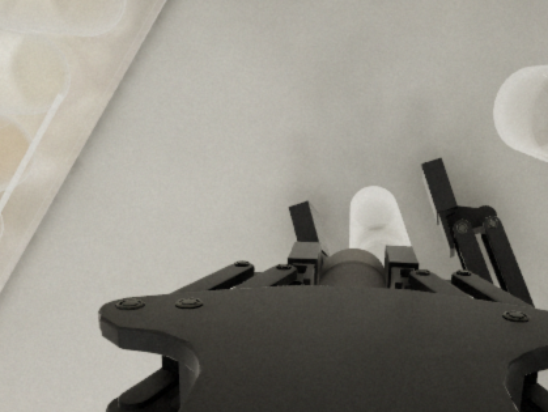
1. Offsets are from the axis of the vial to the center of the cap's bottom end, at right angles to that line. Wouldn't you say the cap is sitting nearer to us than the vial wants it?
No
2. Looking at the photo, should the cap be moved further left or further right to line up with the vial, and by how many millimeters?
Further right, 9 mm
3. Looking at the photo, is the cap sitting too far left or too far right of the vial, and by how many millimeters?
Too far left, 9 mm
